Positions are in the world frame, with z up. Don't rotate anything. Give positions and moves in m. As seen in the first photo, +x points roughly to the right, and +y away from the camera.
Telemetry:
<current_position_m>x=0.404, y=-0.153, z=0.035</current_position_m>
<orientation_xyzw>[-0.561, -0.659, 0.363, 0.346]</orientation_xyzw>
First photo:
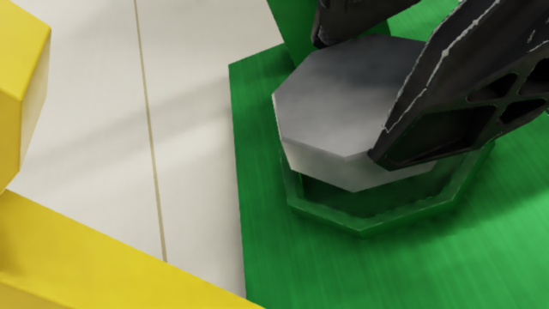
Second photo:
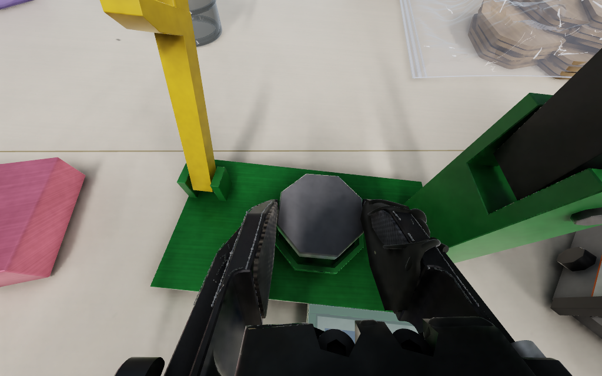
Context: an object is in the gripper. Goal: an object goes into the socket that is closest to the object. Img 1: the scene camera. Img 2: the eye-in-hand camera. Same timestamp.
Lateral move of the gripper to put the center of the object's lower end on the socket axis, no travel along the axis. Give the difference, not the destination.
x=0.001, y=0.001, z=0.000
